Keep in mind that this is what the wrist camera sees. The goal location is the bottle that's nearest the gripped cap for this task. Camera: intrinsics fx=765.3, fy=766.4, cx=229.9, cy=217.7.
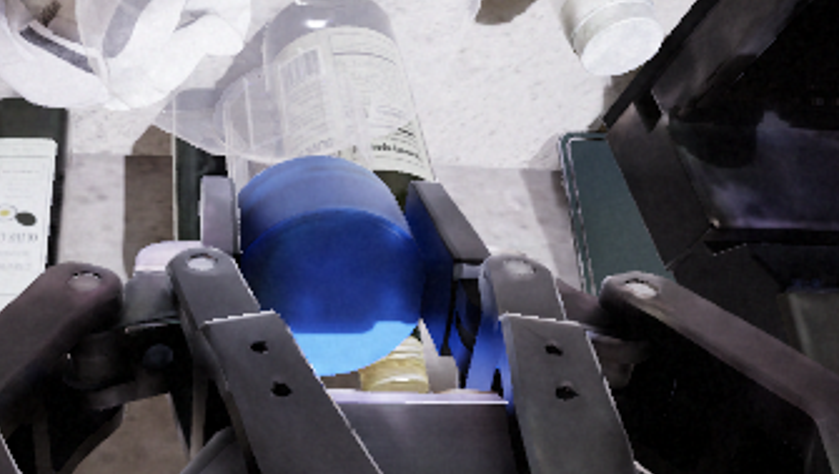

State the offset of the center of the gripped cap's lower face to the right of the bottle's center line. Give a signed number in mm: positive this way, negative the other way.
0.4
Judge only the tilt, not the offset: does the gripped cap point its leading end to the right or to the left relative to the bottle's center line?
Left
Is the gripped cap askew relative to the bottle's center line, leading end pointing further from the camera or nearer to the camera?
Further
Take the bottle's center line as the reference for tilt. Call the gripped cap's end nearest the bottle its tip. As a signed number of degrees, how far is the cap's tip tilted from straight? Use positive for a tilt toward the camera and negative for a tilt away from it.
-25.9°
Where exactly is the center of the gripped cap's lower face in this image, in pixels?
(310, 234)
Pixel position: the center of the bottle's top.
(301, 178)
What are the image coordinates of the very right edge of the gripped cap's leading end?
(399, 219)
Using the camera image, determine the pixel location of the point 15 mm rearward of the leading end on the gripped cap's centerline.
(319, 269)
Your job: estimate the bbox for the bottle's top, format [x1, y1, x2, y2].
[228, 130, 373, 219]
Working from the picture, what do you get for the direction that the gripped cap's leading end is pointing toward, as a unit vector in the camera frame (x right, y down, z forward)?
[-0.04, -0.50, 0.87]
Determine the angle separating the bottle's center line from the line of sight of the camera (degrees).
53.5
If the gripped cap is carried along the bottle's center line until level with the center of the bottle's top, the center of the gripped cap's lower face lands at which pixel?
(302, 179)
